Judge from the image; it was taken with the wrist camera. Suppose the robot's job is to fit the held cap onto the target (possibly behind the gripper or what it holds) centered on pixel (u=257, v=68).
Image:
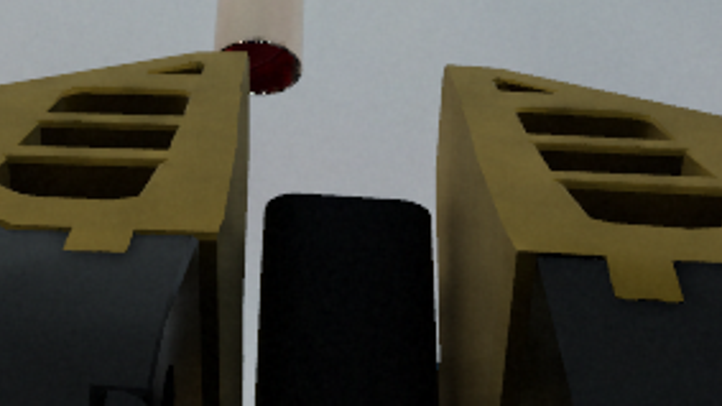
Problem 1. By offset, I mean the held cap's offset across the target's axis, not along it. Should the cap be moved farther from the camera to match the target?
Yes
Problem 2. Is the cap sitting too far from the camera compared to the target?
No
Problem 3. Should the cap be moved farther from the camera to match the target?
Yes
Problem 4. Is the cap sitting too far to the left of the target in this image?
No
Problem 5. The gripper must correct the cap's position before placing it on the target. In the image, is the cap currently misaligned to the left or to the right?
To the right
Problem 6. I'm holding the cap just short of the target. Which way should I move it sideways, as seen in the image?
Left.
